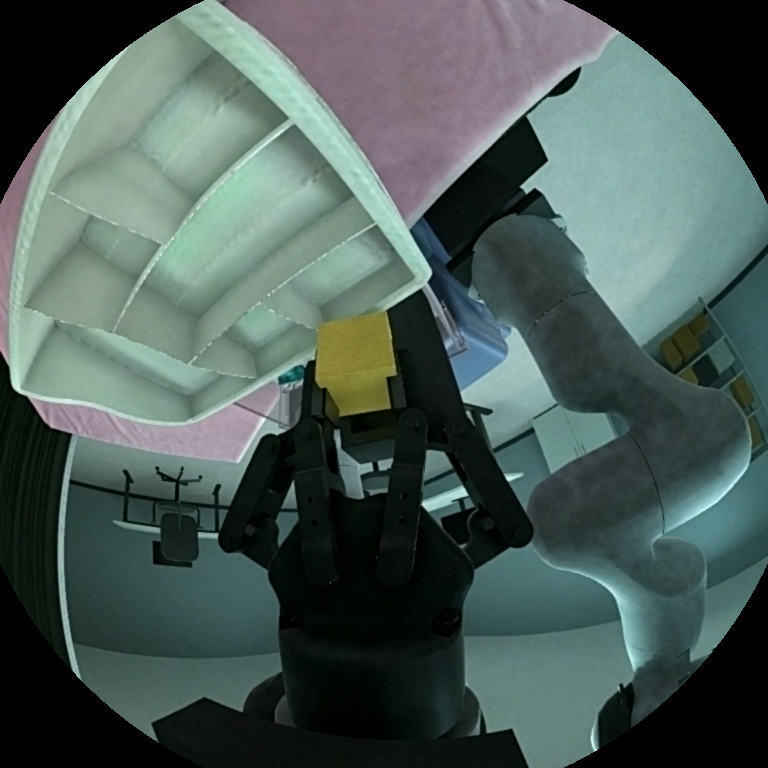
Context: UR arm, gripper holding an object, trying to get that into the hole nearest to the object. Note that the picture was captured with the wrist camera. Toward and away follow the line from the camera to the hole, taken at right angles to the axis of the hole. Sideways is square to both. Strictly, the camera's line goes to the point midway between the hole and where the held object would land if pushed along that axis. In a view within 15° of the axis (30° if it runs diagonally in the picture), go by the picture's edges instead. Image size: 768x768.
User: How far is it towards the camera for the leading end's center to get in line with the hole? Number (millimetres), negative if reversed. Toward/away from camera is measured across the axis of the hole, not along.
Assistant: 0
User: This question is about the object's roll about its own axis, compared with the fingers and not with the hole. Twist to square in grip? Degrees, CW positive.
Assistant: +4°
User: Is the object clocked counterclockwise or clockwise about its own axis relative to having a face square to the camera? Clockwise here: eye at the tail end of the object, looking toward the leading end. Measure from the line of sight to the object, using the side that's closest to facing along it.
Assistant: Clockwise
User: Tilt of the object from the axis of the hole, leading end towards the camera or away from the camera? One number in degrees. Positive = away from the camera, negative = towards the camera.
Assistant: -2
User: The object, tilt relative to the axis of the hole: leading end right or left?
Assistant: Left
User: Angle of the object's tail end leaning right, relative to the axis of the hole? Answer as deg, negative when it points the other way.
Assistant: 5
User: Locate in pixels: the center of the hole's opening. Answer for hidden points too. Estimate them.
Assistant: (377,400)
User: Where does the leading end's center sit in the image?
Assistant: (367,384)
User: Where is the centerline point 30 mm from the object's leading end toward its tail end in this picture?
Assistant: (355,350)
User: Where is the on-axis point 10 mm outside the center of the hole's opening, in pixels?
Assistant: (373,392)
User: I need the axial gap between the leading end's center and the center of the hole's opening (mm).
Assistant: 20 mm
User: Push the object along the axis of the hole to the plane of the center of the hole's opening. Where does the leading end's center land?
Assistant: (376,399)
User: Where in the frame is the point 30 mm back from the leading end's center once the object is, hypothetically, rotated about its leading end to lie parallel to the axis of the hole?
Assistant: (351,353)
